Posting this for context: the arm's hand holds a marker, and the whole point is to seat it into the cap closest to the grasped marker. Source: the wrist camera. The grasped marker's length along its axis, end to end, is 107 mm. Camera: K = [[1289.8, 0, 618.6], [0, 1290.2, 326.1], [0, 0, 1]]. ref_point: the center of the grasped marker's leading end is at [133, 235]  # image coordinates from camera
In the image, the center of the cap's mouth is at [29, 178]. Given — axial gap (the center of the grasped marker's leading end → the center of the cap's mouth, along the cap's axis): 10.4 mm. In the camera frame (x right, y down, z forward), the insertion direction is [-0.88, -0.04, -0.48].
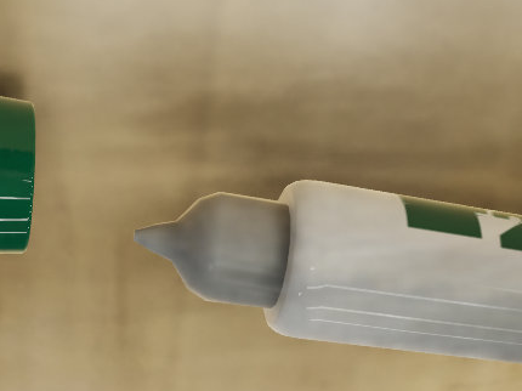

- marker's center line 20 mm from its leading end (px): [322, 261]
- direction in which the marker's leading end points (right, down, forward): [-0.89, -0.12, -0.44]
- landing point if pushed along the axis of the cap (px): [25, 227]
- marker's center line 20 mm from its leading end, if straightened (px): [322, 248]
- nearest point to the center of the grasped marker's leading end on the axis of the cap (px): [138, 187]
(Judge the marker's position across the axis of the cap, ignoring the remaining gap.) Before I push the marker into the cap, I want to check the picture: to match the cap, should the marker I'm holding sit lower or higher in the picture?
higher
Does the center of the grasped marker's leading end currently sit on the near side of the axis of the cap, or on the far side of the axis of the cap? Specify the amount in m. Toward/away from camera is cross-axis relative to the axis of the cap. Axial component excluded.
far side, 0.002 m
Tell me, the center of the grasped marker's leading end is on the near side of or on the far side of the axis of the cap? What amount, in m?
far side, 0.002 m
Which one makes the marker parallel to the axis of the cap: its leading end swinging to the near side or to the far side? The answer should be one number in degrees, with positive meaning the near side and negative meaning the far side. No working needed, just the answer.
3
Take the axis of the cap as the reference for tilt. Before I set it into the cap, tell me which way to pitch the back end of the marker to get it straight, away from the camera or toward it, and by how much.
Away from the camera by 3°
